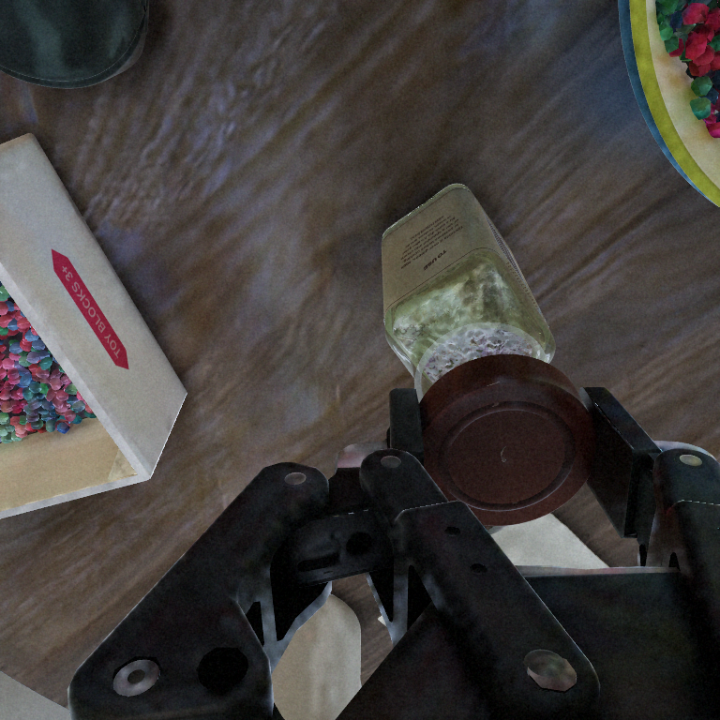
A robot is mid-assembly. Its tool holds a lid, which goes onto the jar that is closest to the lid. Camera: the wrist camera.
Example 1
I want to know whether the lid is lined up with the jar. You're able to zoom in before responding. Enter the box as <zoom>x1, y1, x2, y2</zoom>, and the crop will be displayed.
<zoom>280, 280, 580, 580</zoom>
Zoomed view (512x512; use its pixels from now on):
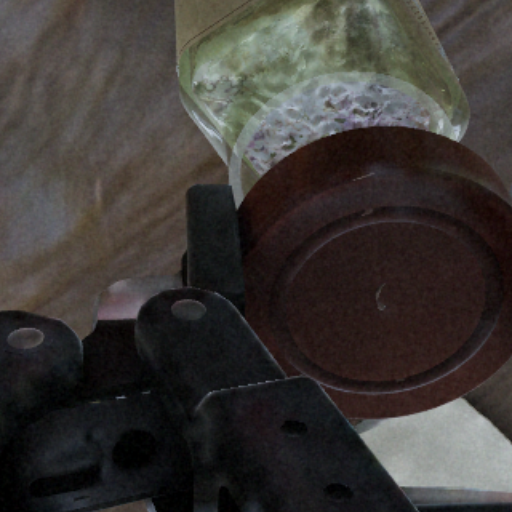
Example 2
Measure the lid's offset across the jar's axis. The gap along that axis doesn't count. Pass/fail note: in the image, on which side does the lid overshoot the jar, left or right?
Right
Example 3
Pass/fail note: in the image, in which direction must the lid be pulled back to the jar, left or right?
Left
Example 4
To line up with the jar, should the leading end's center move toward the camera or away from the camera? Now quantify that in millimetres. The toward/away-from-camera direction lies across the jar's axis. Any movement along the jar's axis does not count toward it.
toward, 1.9 mm
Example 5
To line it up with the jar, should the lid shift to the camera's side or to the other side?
the camera's side
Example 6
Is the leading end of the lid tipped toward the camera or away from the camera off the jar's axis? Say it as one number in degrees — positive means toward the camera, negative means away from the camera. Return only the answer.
-2
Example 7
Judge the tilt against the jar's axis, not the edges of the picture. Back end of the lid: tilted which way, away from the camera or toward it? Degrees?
Toward the camera, 2°
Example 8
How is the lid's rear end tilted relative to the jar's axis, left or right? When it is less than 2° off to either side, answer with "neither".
neither
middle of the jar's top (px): (343, 171)
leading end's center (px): (369, 254)
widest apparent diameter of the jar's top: 231 px
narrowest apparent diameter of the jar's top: 185 px
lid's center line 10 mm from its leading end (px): (381, 294)
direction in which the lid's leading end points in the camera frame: [0.01, -0.49, 0.87]
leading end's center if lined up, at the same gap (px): (363, 245)
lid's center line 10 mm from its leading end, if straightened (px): (381, 297)
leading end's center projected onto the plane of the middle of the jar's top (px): (349, 179)
